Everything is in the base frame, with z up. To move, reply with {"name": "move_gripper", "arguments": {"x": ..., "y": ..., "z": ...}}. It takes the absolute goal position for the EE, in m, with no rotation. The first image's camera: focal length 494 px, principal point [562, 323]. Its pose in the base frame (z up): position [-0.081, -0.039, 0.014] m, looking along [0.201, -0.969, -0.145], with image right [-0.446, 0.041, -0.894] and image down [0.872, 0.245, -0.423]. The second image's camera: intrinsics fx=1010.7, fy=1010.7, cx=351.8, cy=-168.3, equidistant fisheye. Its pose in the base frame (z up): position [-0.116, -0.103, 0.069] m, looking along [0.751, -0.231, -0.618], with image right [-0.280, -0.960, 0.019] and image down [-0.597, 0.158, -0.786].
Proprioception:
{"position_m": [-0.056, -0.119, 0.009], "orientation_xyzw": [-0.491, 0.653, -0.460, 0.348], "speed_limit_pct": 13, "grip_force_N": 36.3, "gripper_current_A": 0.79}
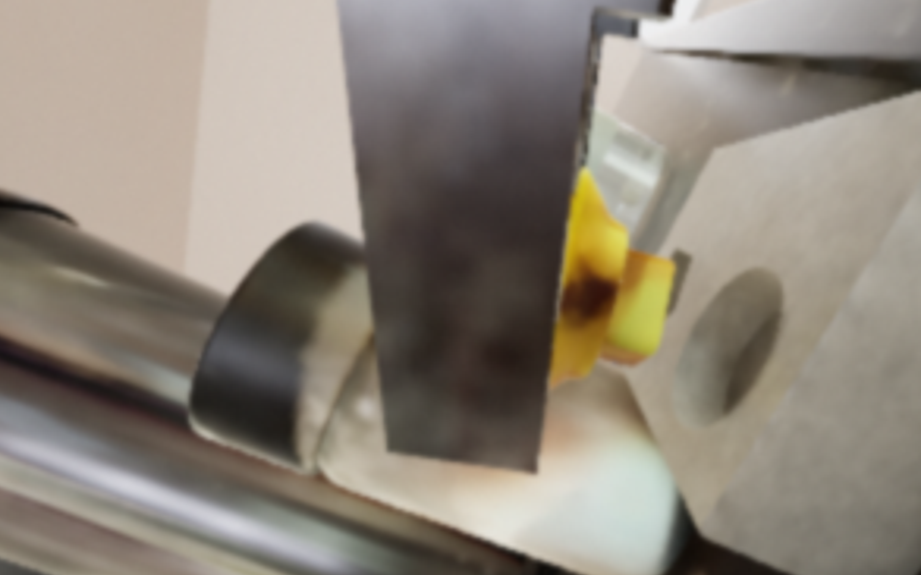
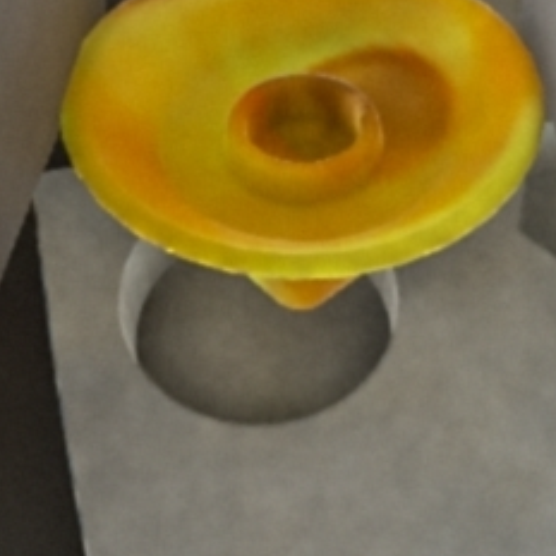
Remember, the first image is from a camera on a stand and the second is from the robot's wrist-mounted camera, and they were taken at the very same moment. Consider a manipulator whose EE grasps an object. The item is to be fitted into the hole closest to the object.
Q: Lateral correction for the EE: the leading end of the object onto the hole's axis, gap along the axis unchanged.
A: {"name": "move_gripper", "arguments": {"x": -0.057, "y": -0.114, "z": 0.009}}
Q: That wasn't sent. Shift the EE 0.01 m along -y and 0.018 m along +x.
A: {"name": "move_gripper", "arguments": {"x": -0.038, "y": -0.129, "z": 0.009}}
